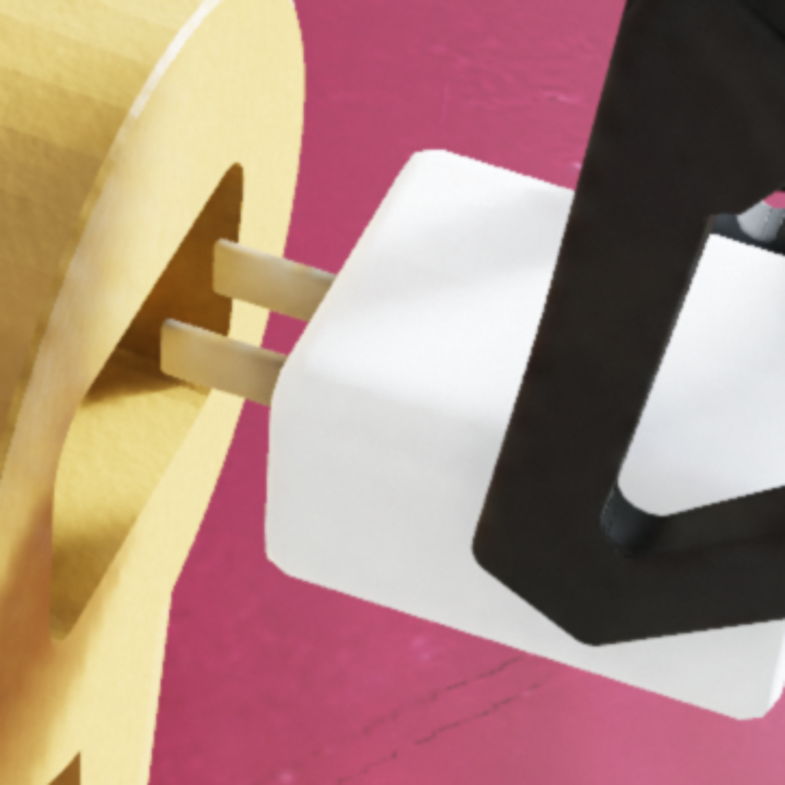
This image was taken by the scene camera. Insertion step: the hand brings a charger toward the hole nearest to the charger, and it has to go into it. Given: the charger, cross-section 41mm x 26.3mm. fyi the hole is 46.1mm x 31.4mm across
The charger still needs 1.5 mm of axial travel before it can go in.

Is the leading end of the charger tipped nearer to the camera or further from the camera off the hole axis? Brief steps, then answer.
If it were straight, the charger would be seen about 77° from end-on
It's seen about 74° from end-on
Its back end leans 77 - 74 = 3° nearer to the camera, so its leading end points further from the camera
Final answer: Further

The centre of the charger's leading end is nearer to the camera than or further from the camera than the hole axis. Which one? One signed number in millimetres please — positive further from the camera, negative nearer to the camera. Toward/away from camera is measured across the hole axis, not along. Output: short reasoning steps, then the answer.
Leading end at [189, 304], hole at [149, 400]
Gap along the axis ≈ 1.5 mm
Pushed straight in, it lands at [173, 298]
Its miss has a component of 8.2 px nearer to the camera
Scale that way ≈ 2.56 px/mm
Offset = 8.2 / 2.56 = 3.2 mm
Final answer: -3.2
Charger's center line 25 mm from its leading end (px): [438, 382]
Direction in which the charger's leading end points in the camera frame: [-0.95, -0.31, 0.06]
